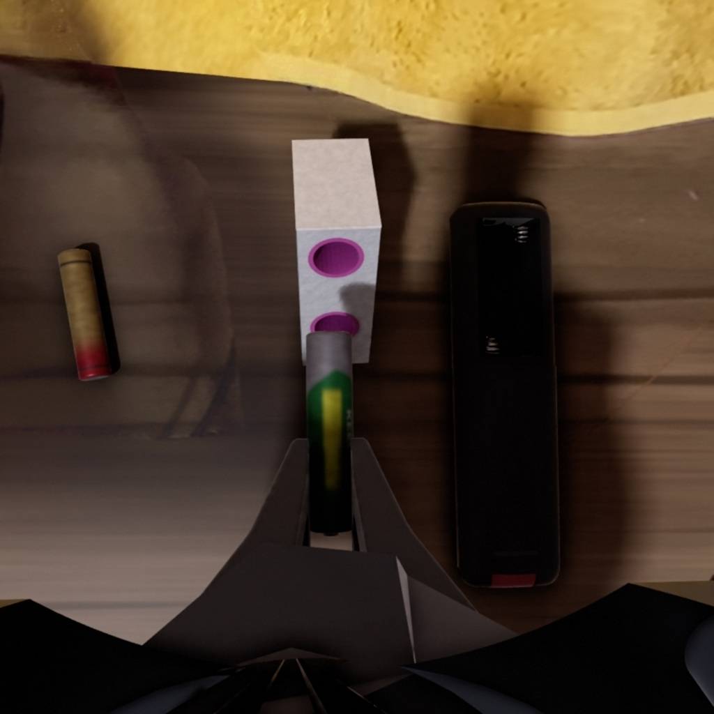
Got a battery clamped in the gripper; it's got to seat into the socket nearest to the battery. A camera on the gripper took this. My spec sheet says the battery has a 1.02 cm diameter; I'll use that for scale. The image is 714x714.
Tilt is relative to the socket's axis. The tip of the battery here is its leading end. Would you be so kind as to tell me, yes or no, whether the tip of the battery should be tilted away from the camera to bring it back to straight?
Yes
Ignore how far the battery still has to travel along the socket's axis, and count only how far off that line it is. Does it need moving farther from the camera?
Yes.
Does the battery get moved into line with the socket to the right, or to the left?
right
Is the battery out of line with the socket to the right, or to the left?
left
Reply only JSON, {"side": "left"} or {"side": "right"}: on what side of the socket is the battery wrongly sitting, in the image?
{"side": "left"}
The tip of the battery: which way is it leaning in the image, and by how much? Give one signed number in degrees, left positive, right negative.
-4°
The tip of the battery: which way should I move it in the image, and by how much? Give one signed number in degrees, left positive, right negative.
4°
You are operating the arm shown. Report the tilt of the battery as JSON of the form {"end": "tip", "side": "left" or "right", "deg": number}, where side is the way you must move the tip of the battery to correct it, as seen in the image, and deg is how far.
{"end": "tip", "side": "left", "deg": 4}
